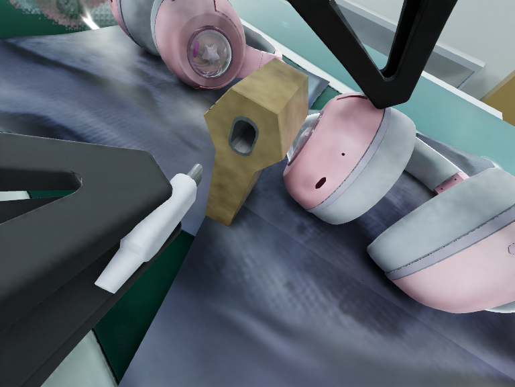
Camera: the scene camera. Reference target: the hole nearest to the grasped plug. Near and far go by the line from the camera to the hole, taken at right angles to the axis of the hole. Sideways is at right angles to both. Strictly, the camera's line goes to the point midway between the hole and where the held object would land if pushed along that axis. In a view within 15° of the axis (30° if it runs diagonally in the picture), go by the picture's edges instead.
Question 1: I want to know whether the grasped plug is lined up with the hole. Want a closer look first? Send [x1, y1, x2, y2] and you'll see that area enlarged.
[0, 60, 260, 320]
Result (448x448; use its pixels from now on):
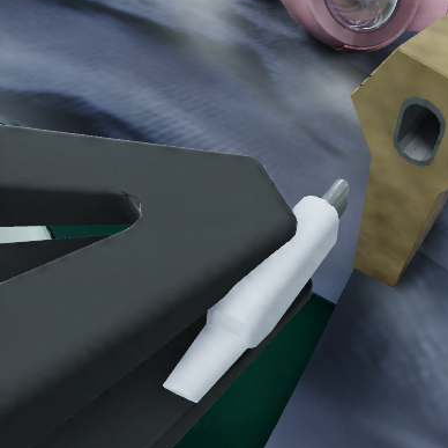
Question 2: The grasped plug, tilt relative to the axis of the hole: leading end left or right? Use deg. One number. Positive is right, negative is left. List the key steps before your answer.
Leading end at (341, 195)
30 mm back along its center line: (211, 355)
If it were straight, that would be at (194, 347)
The difference has a component of 18.0 px right
At about 8.94 px/mm, that's 18.0 / 8.94 = 2.0 mm
Its rear end leans asin(2.0 / 30) = 4° that way, so its leading end points left
=> -4
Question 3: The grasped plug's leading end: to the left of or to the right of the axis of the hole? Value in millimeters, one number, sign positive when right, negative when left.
-2.7
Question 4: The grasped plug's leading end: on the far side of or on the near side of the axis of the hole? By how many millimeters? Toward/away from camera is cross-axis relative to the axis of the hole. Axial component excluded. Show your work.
Leading end at (341, 195), hole at (418, 134)
Gap along the axis ≈ 28.3 mm
Pushed straight in, it lands at (413, 121)
Its miss has a component of 5.7 px to the near side
Scale that way ≈ 3.37 px/mm
Offset = 5.7 / 3.37 = 1.7 mm
=> 1.7 mm to the near side
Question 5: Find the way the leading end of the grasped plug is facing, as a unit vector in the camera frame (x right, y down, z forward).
[0.31, -0.69, 0.66]
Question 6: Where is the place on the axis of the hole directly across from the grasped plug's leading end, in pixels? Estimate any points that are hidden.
(349, 210)
